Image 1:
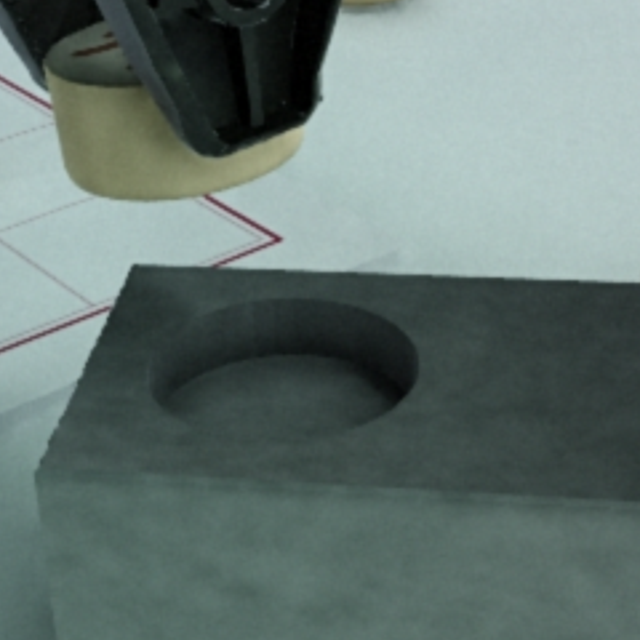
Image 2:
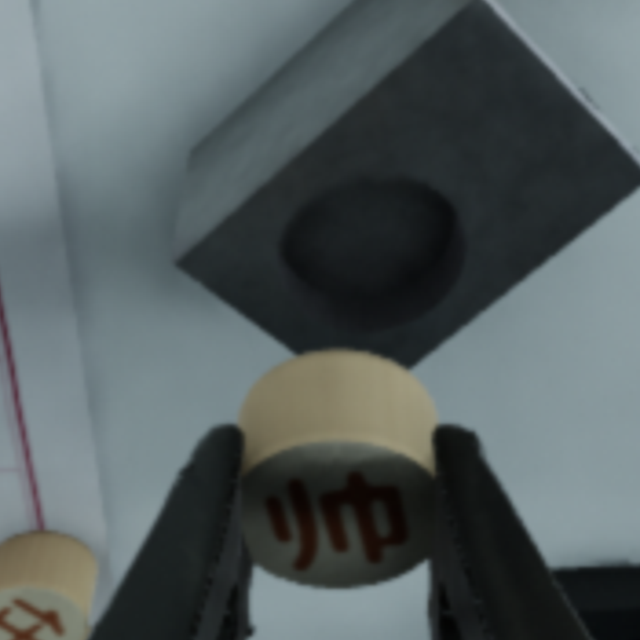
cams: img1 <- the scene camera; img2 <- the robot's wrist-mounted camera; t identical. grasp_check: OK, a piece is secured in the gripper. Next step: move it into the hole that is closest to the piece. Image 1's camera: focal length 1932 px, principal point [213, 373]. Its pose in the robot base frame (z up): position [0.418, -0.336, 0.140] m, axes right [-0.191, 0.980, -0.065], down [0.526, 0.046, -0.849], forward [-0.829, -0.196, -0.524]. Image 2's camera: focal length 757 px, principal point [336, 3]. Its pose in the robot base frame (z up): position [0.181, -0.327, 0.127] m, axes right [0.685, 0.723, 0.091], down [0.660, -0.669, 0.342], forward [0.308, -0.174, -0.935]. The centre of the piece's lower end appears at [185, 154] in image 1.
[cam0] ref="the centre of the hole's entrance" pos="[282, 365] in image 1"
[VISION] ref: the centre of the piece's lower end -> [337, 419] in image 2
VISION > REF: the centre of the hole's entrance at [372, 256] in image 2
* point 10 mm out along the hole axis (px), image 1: [277, 283]
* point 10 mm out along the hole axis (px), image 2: [382, 302]
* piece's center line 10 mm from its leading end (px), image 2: [338, 498]
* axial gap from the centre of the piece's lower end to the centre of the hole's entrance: 23.9 mm
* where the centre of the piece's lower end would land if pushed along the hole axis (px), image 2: [323, 287]
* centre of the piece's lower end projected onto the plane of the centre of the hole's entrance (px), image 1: [201, 355]

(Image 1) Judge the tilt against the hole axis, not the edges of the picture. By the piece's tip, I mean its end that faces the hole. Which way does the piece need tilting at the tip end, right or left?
Left

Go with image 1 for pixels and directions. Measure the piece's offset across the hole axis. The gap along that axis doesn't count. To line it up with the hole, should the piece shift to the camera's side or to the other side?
the camera's side

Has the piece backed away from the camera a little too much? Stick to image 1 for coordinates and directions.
Yes

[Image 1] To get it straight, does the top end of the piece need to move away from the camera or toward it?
Toward

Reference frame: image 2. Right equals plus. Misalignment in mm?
-8.2 mm

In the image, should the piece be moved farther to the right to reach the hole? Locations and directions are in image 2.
Yes
